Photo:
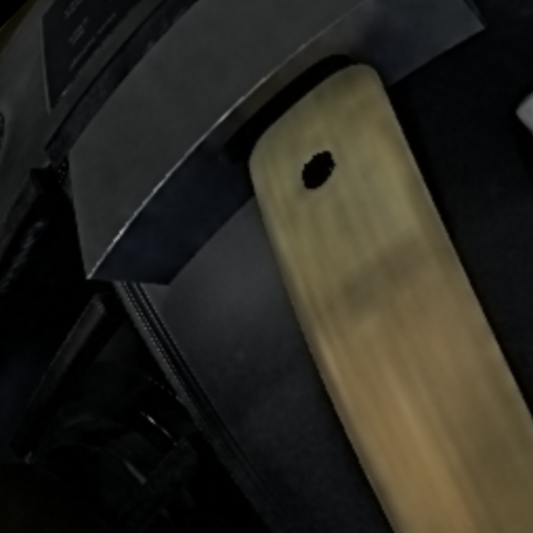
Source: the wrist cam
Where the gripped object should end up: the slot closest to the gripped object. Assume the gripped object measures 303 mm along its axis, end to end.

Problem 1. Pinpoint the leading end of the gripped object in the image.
(305, 109)
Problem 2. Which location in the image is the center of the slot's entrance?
(281, 109)
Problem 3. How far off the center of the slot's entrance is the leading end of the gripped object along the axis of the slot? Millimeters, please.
2.4 mm
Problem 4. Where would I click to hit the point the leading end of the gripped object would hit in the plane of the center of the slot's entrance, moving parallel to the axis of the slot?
(302, 100)
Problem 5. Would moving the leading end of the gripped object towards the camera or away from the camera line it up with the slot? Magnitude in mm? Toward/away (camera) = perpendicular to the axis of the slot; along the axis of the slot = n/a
Towards, 0.2 mm
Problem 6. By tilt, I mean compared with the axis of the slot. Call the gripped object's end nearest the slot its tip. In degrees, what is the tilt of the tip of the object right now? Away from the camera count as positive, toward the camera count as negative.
+4°
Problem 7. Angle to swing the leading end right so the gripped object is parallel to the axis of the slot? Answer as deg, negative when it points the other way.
0
